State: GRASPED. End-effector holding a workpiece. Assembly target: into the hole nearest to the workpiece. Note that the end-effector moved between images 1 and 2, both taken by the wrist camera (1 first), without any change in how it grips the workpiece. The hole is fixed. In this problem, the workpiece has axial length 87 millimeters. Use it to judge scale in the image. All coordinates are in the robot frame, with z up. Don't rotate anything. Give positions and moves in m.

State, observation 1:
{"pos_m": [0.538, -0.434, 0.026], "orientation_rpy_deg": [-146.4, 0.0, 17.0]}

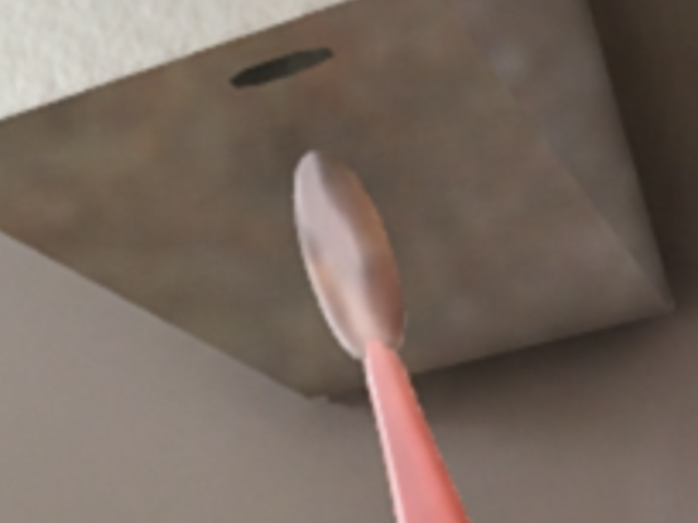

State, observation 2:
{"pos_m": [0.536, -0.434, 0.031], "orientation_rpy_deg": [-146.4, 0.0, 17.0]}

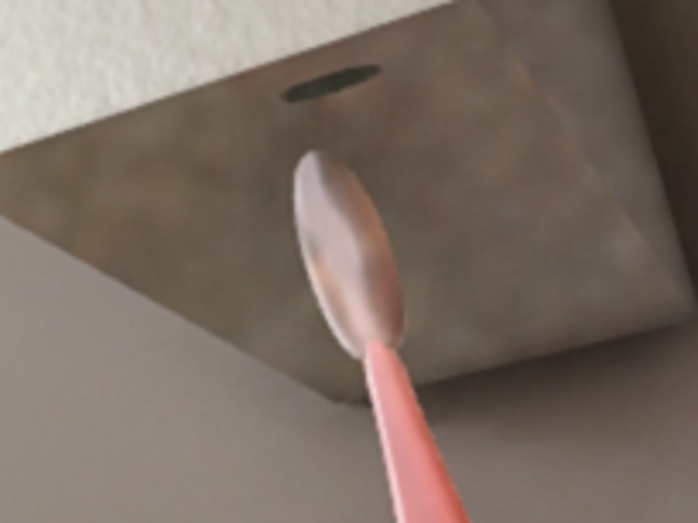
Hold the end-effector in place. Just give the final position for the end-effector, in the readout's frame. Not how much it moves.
[0.536, -0.434, 0.031]
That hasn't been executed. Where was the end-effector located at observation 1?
[0.538, -0.434, 0.026]
